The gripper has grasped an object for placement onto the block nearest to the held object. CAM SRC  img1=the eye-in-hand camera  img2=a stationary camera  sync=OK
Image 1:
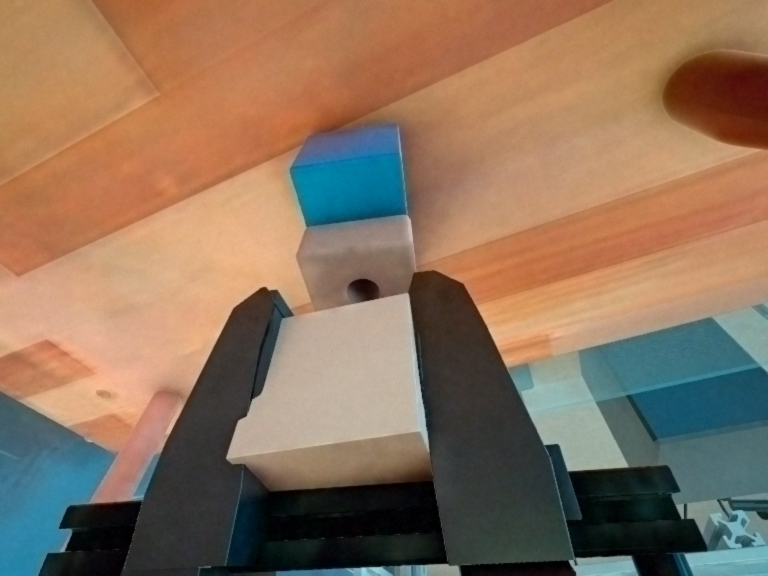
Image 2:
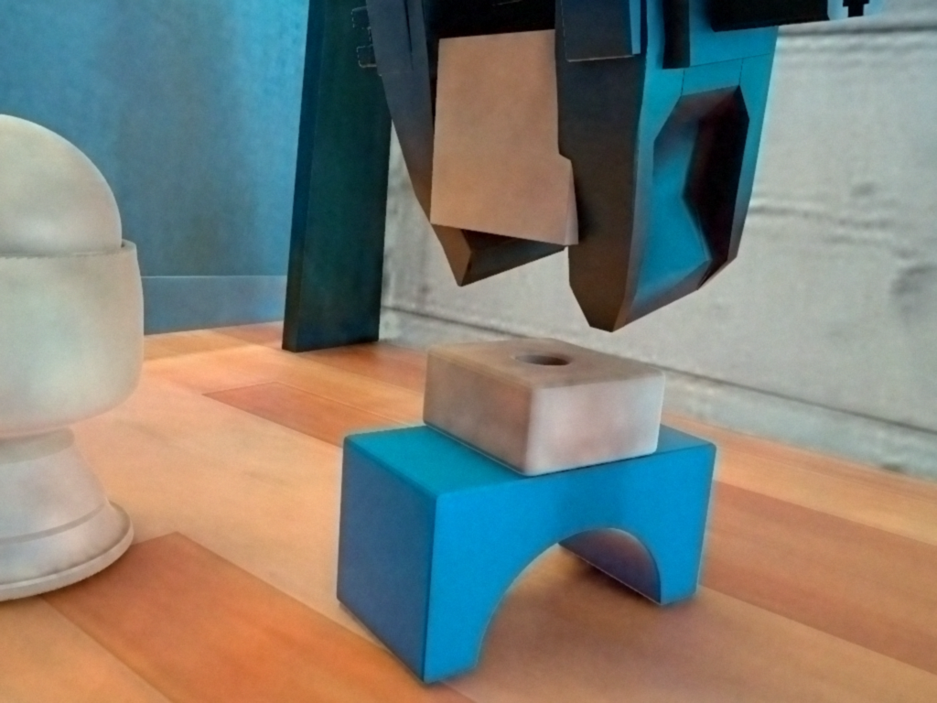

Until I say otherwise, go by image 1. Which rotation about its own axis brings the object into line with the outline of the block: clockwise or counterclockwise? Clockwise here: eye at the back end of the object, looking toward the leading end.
clockwise
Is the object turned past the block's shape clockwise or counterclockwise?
counterclockwise
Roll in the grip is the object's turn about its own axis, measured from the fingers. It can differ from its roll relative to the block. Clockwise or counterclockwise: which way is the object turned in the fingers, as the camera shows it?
counterclockwise
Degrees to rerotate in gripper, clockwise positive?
+6°
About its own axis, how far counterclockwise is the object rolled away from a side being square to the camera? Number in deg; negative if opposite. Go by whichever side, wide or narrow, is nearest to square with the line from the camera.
20
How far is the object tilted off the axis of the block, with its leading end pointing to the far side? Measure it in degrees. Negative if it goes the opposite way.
-1
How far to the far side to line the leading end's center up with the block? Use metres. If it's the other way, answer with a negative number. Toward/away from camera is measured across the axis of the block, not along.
-0.0002
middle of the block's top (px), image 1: [362, 292]
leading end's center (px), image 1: [358, 351]
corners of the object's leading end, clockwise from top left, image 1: [269, 320], [408, 292], [433, 377], [320, 396]
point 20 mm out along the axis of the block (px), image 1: [357, 347]
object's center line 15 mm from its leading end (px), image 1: [354, 411]
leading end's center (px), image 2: [555, 232]
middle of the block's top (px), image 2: [544, 357]
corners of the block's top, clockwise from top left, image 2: [421, 343], [551, 335], [672, 371], [534, 386]
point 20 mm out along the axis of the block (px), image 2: [555, 237]
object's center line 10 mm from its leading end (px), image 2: [560, 169]
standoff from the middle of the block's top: 0.0209 m
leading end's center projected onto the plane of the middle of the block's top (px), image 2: [543, 357]
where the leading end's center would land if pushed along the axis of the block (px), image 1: [362, 292]
